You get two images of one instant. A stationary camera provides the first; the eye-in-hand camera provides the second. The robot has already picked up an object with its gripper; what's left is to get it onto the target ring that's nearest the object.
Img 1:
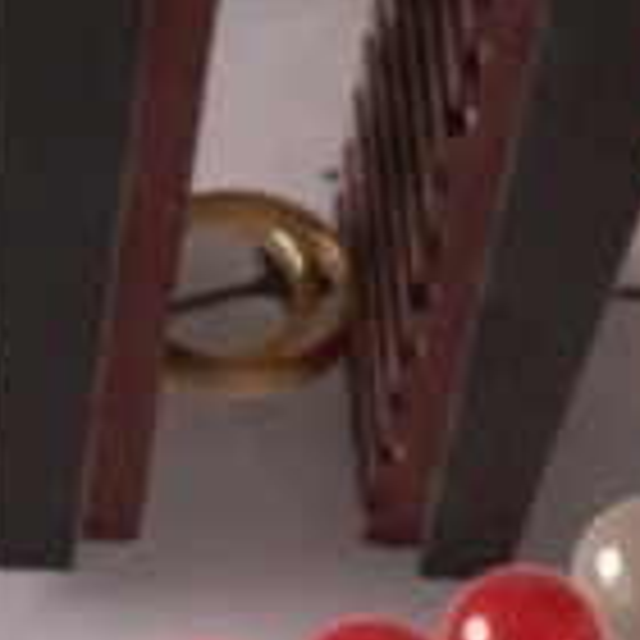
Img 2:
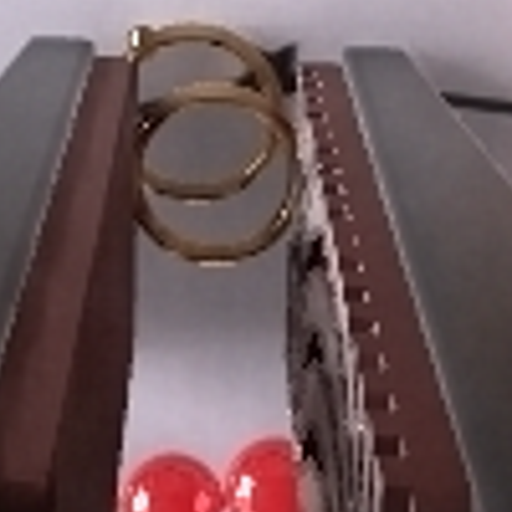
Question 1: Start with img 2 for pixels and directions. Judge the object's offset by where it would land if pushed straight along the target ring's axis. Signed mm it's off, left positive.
-2 mm

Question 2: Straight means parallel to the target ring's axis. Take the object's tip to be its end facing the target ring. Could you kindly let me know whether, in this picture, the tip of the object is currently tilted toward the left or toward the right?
The tip is tilted toward the left.

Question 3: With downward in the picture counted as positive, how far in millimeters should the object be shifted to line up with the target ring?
-4 mm
